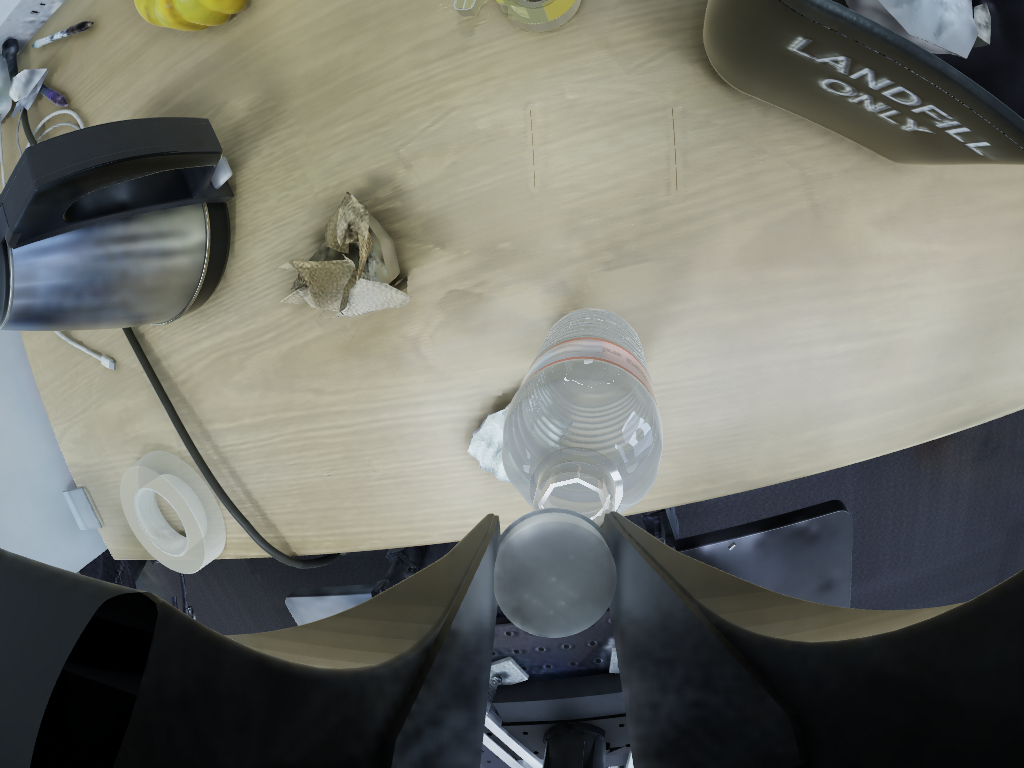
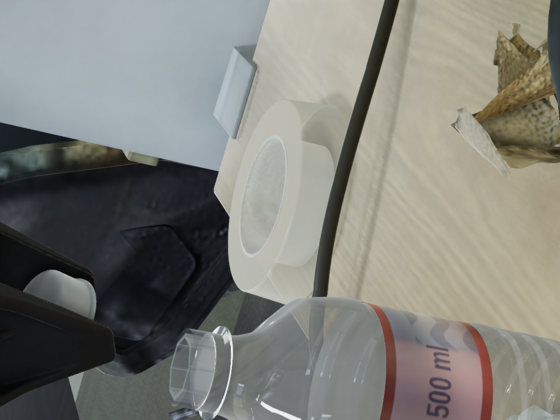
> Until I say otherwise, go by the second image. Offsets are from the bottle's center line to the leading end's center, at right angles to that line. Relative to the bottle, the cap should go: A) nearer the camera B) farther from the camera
B
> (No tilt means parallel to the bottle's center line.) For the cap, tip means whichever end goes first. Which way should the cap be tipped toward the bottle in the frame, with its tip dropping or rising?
rising
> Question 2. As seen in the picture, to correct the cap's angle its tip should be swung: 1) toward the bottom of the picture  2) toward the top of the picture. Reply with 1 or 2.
2
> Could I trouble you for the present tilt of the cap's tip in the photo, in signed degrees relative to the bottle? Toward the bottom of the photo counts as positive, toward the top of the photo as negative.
+12°
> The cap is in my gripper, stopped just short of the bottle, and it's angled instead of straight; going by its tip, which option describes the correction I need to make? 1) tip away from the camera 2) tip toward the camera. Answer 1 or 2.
2
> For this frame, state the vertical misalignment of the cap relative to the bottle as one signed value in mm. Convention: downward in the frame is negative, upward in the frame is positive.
+7.4 mm
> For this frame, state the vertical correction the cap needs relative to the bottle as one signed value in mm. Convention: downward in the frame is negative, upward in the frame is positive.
-7.4 mm
